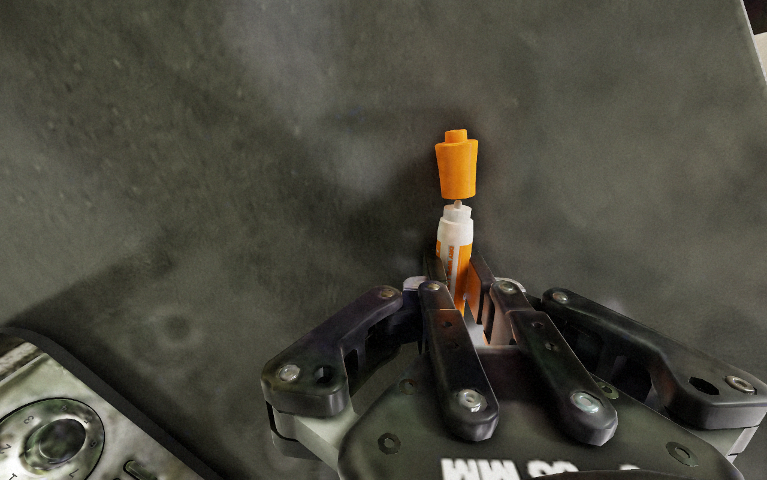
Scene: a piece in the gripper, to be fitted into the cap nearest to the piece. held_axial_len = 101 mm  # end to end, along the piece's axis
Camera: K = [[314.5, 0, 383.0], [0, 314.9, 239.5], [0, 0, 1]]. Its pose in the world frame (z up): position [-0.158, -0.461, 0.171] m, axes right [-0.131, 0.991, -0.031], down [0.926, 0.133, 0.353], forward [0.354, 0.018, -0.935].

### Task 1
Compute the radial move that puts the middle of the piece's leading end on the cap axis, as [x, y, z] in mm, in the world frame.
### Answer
[0.0, 0.0, 0.0]
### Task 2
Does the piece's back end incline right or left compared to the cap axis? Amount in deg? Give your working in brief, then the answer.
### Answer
Leading end at (458, 199)
30 mm back along its center line: (452, 257)
If it were straight, that would be at (460, 257)
The difference has a component of 8.1 px left
At about 2.03 px/mm, that's 8.1 / 2.03 = 4.0 mm
Its back end leans asin(4.0 / 30) = 8° that way, so its leading end points right
=> 8° left
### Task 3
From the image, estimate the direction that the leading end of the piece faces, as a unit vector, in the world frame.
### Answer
[-0.99, -0.12, 0.02]
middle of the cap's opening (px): (458, 195)
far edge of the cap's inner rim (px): (458, 191)
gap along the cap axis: 2.2 mm
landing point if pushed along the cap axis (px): (458, 195)
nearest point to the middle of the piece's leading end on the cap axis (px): (458, 199)
